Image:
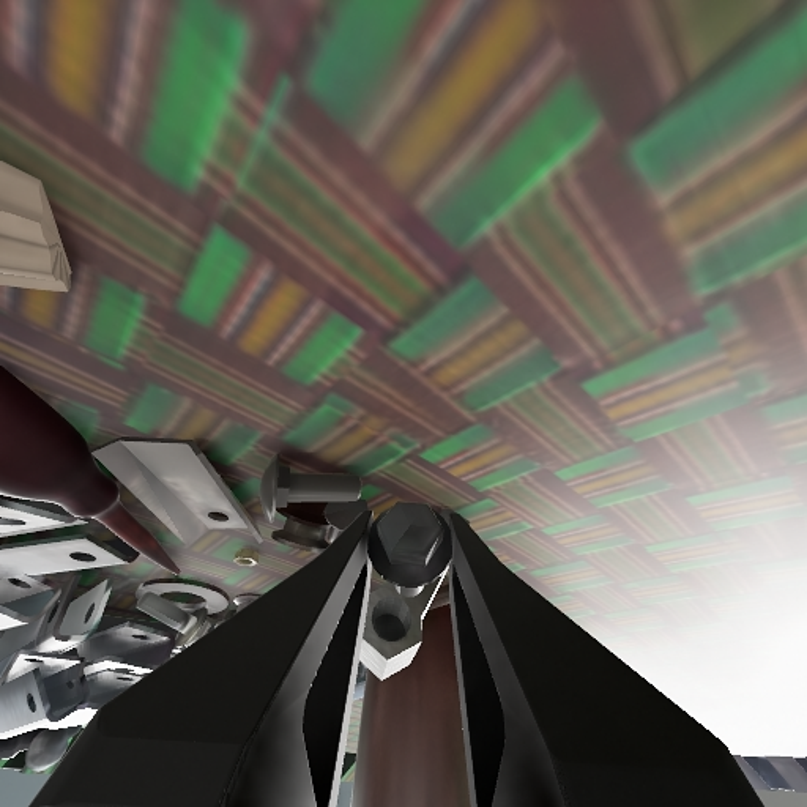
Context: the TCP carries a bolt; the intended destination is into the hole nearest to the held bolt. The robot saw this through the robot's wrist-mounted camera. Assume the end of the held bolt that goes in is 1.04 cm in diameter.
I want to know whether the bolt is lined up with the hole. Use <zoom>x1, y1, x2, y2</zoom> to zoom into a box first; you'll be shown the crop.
<zoom>310, 510, 470, 670</zoom>
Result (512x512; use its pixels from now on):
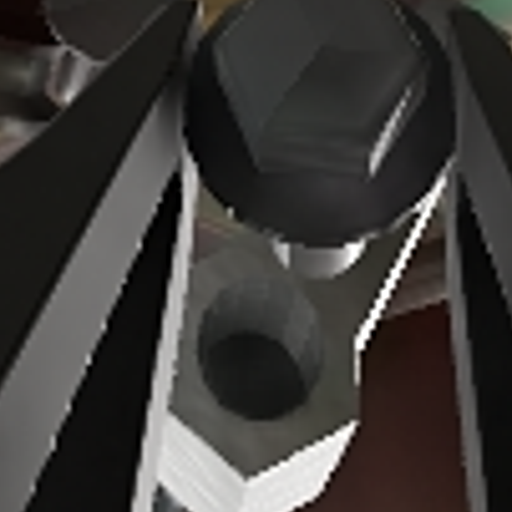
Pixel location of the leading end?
(317, 230)
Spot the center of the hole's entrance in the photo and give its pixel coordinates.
(260, 345)
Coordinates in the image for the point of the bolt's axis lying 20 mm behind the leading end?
(319, 138)
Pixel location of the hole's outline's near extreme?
(240, 418)
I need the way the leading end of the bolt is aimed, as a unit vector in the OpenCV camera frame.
[0.00, 0.76, 0.64]
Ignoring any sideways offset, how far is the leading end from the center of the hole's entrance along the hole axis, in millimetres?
Unclear when looking along the axis: about 7 to 23 mm. A look from the side would help.
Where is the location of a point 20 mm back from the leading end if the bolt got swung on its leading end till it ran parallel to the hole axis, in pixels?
(340, 152)
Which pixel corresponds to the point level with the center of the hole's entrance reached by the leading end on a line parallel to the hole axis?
(302, 280)
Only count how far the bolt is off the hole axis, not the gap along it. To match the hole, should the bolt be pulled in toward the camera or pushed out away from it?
Pulled in
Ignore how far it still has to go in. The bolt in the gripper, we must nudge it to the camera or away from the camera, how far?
To the camera, 8 mm.
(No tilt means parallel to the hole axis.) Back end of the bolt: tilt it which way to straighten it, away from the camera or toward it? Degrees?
Toward the camera, 2°
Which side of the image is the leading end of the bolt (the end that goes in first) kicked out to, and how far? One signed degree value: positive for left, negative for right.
-6°
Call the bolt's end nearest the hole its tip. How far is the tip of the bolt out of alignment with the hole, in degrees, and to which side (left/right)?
6 degrees, right
